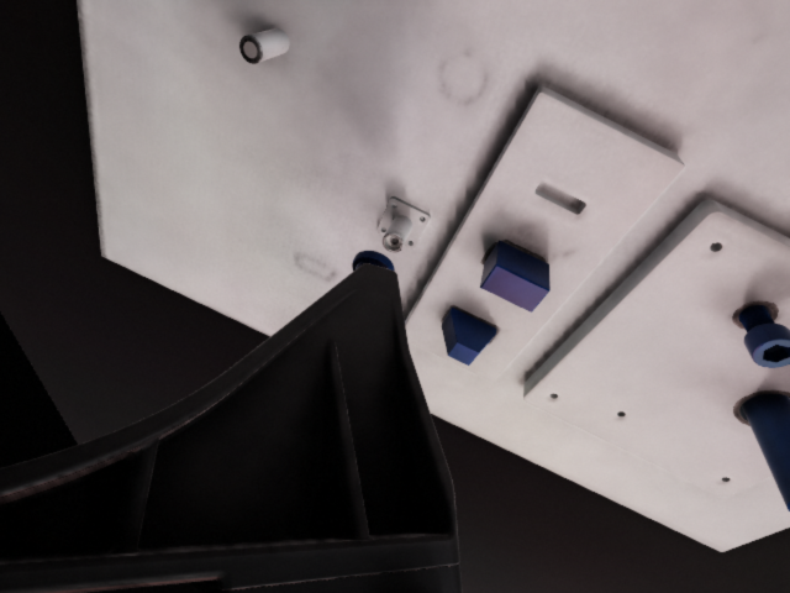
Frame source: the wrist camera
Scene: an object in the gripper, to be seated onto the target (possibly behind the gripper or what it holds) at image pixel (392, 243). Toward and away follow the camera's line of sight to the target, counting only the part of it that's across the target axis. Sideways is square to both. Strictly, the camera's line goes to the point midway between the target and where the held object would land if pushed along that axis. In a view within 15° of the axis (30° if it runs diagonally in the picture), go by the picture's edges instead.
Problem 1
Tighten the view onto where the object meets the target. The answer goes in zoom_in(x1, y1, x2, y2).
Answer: zoom_in(320, 200, 450, 330)
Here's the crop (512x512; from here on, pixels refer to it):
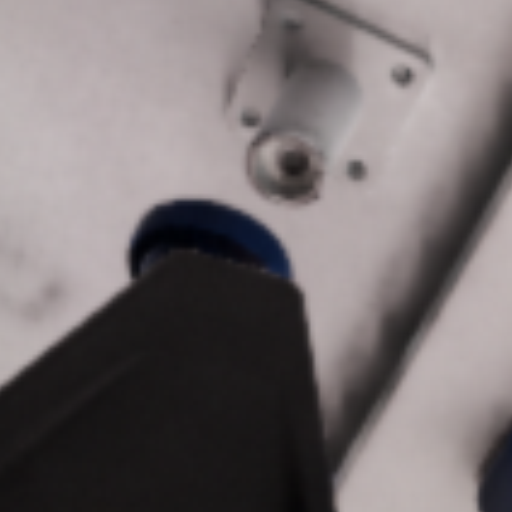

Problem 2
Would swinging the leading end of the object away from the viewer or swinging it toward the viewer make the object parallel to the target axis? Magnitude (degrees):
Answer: 14.5 degrees away

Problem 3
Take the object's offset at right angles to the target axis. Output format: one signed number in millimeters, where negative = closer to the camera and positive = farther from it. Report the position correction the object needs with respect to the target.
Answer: 1.2

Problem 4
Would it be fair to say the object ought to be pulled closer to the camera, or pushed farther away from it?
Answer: pushed
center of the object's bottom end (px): (215, 253)
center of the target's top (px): (285, 171)
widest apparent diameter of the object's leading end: 165 px
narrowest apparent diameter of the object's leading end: 103 px
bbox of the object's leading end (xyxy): [136, 195, 294, 308]
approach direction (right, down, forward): [0.25, -0.58, 0.77]
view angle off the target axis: 33.4 degrees
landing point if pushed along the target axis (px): (271, 151)
